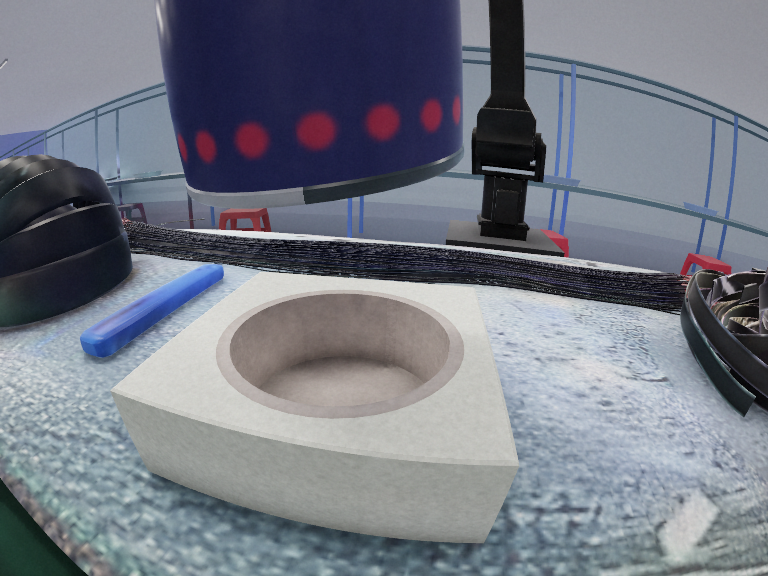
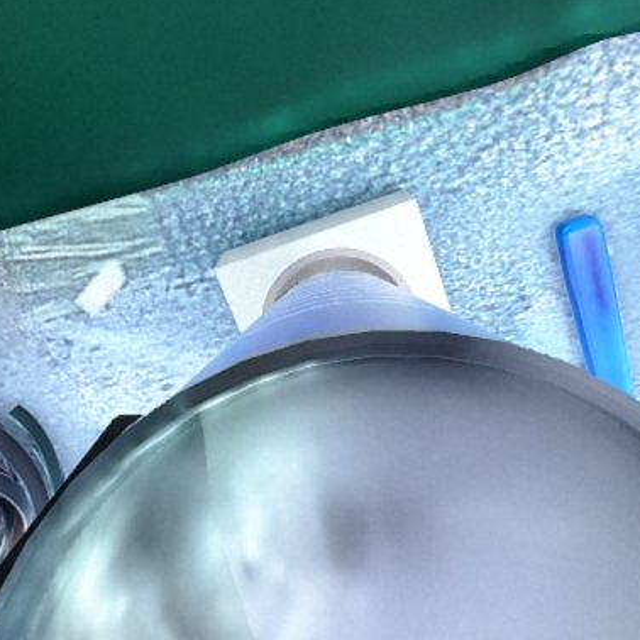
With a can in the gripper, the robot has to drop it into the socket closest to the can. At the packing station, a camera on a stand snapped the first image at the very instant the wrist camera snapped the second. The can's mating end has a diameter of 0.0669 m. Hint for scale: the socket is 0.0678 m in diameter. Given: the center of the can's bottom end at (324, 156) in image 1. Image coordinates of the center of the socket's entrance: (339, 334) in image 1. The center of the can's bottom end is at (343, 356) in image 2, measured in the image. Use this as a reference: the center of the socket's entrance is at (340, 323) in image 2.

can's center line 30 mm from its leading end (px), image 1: (310, 35)
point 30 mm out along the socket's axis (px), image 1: (337, 239)
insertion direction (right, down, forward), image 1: [-0.03, 0.93, 0.36]
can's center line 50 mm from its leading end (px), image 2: (348, 390)
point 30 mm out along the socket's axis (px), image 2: (343, 350)
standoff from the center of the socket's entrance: 52.8 mm
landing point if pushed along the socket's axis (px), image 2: (337, 307)
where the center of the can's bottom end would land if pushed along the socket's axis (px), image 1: (327, 347)

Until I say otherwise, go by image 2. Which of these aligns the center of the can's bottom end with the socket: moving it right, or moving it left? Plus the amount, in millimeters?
right, 0.3 mm

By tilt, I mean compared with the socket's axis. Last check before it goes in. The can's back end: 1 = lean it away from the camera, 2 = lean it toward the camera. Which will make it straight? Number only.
1

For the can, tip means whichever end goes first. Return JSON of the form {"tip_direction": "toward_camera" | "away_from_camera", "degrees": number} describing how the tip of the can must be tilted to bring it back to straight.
{"tip_direction": "toward_camera", "degrees": 14.9}

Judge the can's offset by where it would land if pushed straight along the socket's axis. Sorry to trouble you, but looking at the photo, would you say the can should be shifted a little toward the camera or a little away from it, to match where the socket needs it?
away

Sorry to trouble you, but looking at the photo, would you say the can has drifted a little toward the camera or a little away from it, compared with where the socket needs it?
toward

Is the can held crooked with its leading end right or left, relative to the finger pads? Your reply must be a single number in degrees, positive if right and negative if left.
1.0
